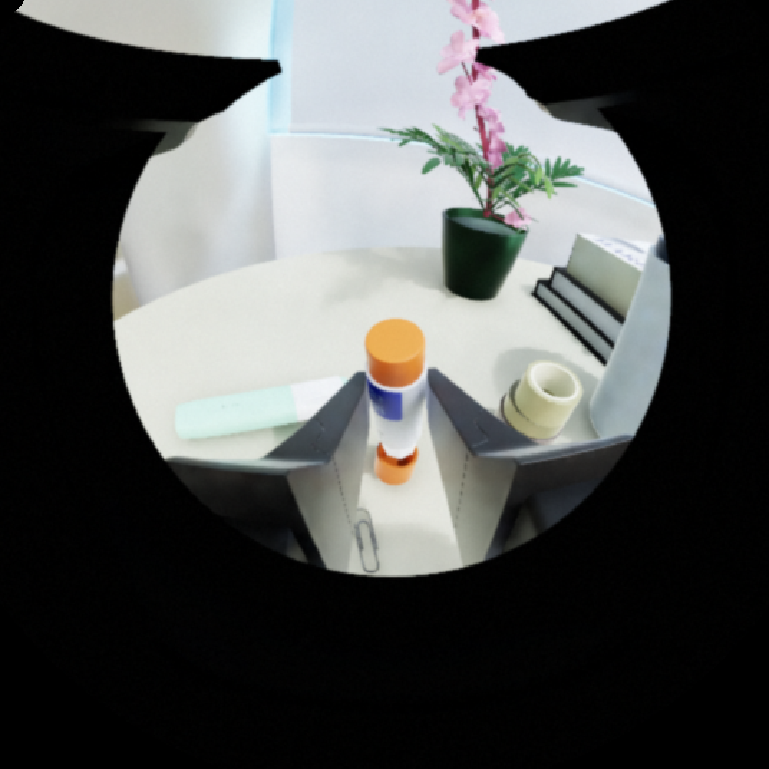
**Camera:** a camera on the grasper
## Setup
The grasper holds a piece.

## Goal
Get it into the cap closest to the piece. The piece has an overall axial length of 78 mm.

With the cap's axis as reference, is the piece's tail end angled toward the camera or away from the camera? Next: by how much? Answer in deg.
toward, 13°
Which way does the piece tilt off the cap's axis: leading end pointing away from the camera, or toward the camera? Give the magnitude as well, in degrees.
away, 13°
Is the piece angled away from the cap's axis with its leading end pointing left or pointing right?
right
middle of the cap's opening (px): (397, 451)
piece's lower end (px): (399, 443)
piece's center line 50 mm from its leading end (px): (397, 389)
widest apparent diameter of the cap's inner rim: 36 px
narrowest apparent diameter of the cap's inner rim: 29 px
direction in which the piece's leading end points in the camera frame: [0.05, 0.71, 0.71]
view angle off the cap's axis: 34°
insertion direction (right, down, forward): [-0.09, 0.83, 0.55]
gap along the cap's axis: 8.0 mm
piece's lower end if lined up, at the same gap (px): (399, 442)
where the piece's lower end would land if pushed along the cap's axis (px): (397, 452)
